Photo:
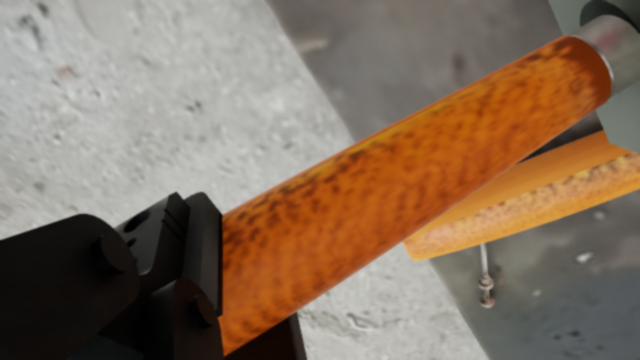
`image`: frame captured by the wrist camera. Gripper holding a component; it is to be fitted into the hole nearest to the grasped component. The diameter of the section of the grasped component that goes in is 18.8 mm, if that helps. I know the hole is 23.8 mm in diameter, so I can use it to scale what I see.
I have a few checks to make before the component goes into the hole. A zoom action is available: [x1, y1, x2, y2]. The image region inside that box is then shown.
[330, 0, 640, 310]
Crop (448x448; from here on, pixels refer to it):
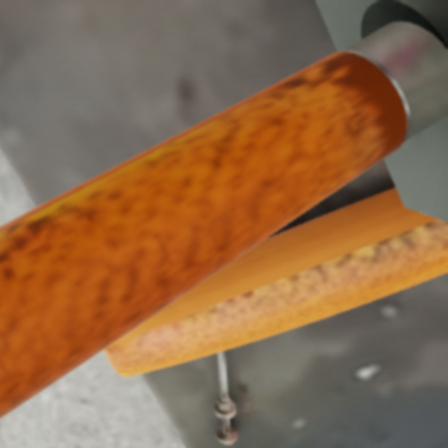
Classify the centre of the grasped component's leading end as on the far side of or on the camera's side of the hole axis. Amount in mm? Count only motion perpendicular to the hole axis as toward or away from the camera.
camera's side, 13.2 mm
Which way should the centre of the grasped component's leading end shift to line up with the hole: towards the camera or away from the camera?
away
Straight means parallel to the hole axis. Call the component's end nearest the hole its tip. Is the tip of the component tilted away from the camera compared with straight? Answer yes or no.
yes
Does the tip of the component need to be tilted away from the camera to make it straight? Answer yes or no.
no
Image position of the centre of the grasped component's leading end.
[423, 66]
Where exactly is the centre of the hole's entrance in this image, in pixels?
[407, 60]
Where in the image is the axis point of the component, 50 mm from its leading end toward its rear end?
[152, 227]
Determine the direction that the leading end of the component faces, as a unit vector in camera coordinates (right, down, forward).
[0.86, -0.51, -0.04]
